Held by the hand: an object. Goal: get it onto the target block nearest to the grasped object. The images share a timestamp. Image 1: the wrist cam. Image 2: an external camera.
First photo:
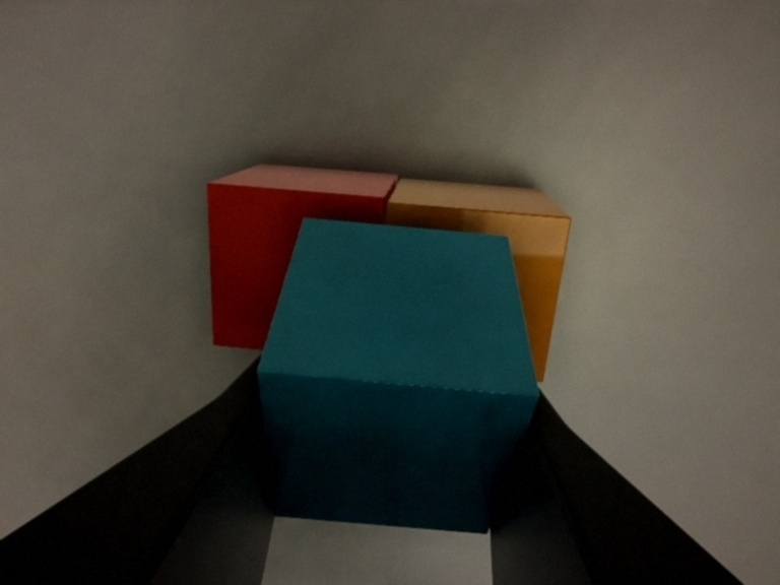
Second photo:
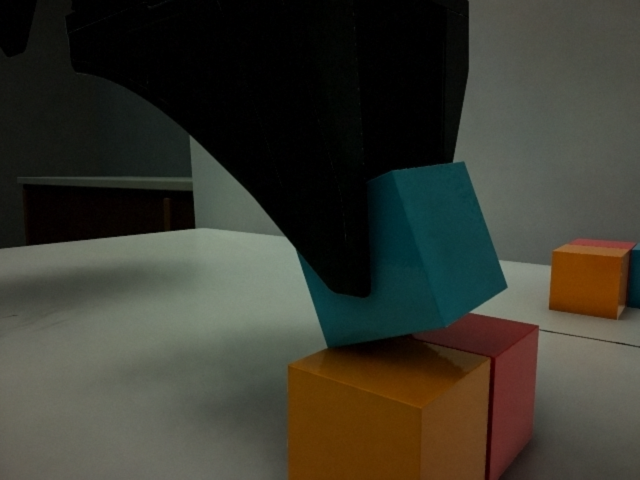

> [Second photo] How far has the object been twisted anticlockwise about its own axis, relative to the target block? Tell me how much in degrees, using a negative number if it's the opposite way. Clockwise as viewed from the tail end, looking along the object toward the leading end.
-2

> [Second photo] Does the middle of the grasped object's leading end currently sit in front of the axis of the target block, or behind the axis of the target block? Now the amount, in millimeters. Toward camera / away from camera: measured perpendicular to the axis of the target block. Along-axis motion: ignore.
behind, 13.6 mm

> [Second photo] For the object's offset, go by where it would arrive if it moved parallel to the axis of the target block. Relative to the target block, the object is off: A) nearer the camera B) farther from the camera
B

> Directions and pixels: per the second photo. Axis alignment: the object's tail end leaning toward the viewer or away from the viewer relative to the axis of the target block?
away

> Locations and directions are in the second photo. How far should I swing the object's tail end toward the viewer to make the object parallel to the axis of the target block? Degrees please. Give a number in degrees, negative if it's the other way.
7

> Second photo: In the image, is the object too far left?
No

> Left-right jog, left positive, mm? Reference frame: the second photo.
7.4 mm

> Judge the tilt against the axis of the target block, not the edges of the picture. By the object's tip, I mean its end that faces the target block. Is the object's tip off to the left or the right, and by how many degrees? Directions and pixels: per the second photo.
The right, 20°

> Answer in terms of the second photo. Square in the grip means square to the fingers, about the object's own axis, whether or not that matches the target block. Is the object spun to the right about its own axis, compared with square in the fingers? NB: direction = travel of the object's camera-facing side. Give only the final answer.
no

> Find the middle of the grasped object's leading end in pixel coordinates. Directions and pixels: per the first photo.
[397, 303]

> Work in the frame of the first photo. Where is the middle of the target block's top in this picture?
[468, 296]

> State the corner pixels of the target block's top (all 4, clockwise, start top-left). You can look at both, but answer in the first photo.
[386, 200], [573, 216], [543, 384], [375, 366]

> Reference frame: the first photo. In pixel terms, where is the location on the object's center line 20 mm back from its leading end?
[393, 373]

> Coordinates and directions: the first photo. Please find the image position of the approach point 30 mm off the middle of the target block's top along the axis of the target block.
[474, 351]

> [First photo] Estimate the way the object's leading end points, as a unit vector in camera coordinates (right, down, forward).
[0.05, -0.64, 0.77]

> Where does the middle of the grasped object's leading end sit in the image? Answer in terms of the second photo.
[418, 318]

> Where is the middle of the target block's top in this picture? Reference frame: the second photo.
[391, 360]

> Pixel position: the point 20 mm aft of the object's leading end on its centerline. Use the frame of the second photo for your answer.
[397, 252]

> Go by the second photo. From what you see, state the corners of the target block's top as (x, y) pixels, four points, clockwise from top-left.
[285, 364], [370, 328], [492, 357], [421, 408]

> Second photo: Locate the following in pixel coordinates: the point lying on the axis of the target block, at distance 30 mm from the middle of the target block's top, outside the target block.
[393, 251]

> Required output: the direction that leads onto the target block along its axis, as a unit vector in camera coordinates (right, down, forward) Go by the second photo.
[0.00, 0.99, 0.13]

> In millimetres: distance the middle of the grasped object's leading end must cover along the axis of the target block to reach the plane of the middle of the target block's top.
8.4 mm

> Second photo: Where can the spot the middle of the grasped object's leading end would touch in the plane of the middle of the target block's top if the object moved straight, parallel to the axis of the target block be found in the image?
[418, 345]

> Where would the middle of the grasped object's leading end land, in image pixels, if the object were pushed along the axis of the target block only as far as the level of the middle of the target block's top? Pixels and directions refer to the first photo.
[400, 291]
